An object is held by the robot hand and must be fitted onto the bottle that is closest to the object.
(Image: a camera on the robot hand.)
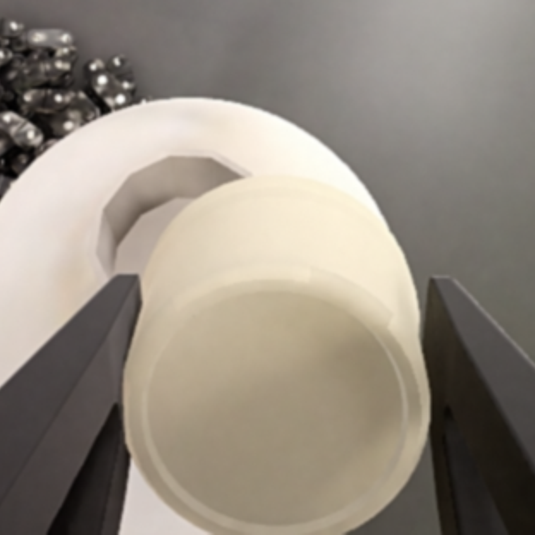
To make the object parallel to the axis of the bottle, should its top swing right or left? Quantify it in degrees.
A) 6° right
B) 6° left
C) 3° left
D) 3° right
A
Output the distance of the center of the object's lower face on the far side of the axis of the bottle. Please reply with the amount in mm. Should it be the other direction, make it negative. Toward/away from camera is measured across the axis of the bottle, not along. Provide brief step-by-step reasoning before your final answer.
Bottom at (279, 302), bottle at (182, 232)
Gap along the axis ≈ 15.9 mm
Pushed straight on, it lands at (275, 327)
Its miss has a component of 103.1 px toward the camera
Scale that way ≈ 6.04 px/mm
Offset = 103.1 / 6.04 = 17.1 mm
Final answer: -17.1
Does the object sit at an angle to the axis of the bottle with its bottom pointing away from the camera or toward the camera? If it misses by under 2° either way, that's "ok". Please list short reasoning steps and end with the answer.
Bottom at (279, 302)
20 mm back along its center line: (275, 387)
If it were straight, that would be at (285, 260)
The difference has a component of 114.8 px toward the camera
At about 8.45 px/mm, that's 114.8 / 8.45 = 13.6 mm
Its top leans asin(13.6 / 20) = 43° that way, so its bottom points away from the camera
Final answer: away
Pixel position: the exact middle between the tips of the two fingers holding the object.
(284, 312)
